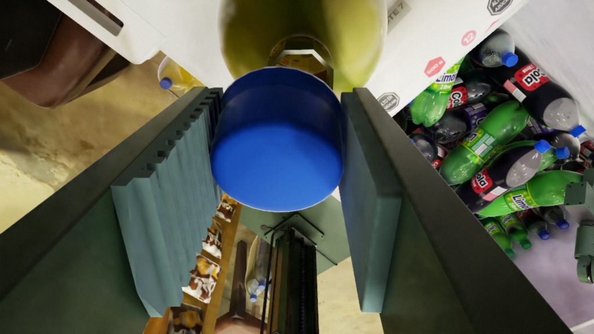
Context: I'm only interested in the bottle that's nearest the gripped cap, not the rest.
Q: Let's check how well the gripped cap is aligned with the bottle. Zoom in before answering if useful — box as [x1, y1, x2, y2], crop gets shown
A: [160, 0, 400, 240]
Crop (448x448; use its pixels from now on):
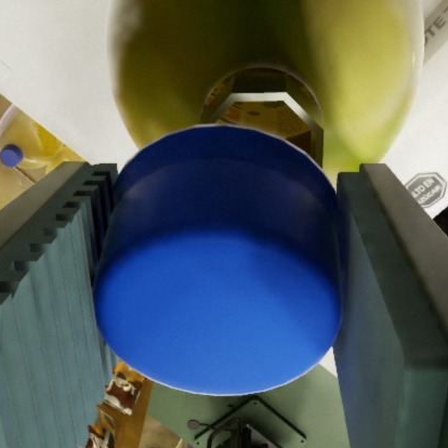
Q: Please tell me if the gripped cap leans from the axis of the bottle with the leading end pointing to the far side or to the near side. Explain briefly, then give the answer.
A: If it were straight, the gripped cap would be seen about 26° from end-on
It's seen about 39° from end-on
Its rear end leans 39 - 26 = 13° to the far side, so its leading end points to the near side
=> Near side
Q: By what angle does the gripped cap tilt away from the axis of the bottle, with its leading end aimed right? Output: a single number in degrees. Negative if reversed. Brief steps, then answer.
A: Leading end at (224, 227)
10 mm back along its center line: (220, 278)
If it were straight, that would be at (219, 263)
The difference has a component of 1.9 px right
At about 8.04 px/mm, that's 1.9 / 8.04 = 0.2 mm
Its rear end leans asin(0.2 / 10) = 1° that way, so its leading end points left
=> -1
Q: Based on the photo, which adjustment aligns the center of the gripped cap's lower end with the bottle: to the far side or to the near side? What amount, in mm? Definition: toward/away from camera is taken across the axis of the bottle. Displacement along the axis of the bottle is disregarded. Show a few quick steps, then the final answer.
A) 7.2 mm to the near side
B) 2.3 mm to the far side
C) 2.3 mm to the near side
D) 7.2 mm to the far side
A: Leading end at (224, 227), bottle at (259, 157)
Gap along the axis ≈ 35.7 mm
Pushed straight on, it lands at (236, 143)
Its miss has a component of 11.9 px to the near side
Scale that way ≈ 5.25 px/mm
Offset = 11.9 / 5.25 = 2.3 mm
=> B
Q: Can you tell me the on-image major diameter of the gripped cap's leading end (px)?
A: 232 px
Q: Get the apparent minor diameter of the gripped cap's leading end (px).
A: 182 px
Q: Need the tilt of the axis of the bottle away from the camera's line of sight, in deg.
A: 19°
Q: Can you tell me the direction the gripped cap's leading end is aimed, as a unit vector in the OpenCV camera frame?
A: [0.02, -0.73, 0.69]
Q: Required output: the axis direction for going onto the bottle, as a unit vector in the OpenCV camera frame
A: [0.02, -0.55, 0.83]
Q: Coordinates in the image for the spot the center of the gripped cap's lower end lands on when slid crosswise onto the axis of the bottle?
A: (255, 245)
